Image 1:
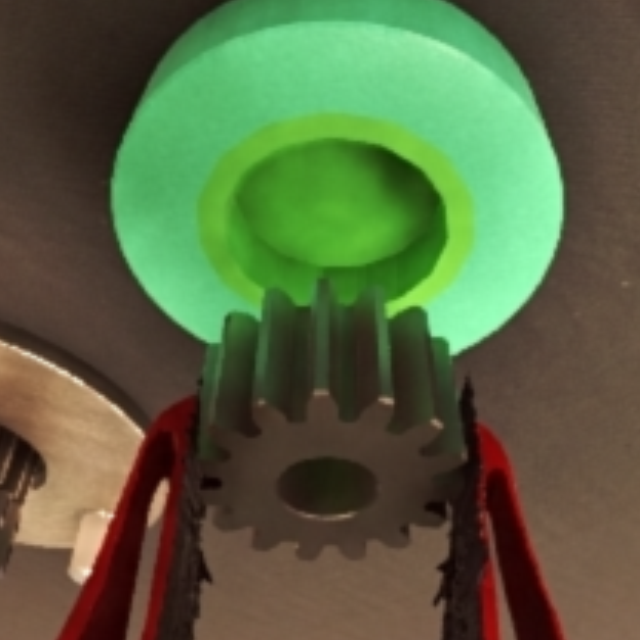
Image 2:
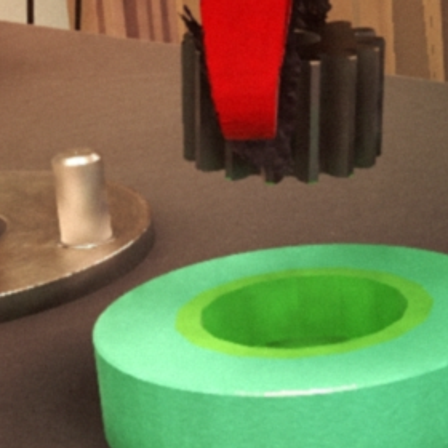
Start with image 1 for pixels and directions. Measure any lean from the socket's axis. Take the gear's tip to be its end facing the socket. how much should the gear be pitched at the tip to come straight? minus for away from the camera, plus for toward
+5°
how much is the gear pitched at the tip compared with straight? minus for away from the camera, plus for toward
-5°
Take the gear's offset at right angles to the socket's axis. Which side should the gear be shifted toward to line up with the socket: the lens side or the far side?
the lens side
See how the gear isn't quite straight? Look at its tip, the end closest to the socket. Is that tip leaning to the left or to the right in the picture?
Left
